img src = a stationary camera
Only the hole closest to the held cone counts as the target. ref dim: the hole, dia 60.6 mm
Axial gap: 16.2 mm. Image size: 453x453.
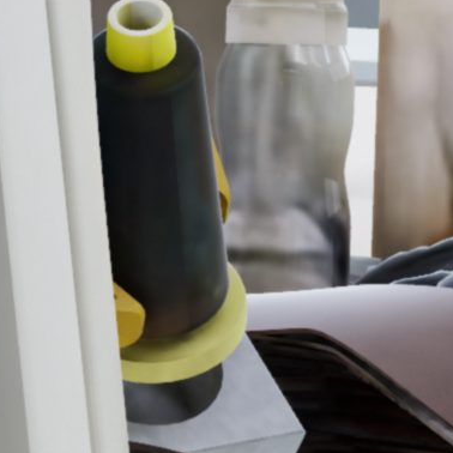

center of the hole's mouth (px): (134, 354)
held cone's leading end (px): (154, 319)
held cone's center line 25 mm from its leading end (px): (151, 262)
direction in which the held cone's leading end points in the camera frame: [0.05, 0.73, 0.69]
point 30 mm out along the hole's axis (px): (160, 293)
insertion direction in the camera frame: [-0.27, 0.66, 0.70]
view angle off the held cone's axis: 47°
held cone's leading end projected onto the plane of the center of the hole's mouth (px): (140, 352)
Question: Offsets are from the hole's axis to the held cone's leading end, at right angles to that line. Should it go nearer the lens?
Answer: Yes
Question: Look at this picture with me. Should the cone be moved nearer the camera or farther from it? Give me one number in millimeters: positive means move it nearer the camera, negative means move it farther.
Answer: +2 mm
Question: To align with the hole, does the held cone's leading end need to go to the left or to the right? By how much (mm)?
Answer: 2 mm left
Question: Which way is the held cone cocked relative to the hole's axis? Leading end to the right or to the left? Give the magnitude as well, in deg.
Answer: 19° right
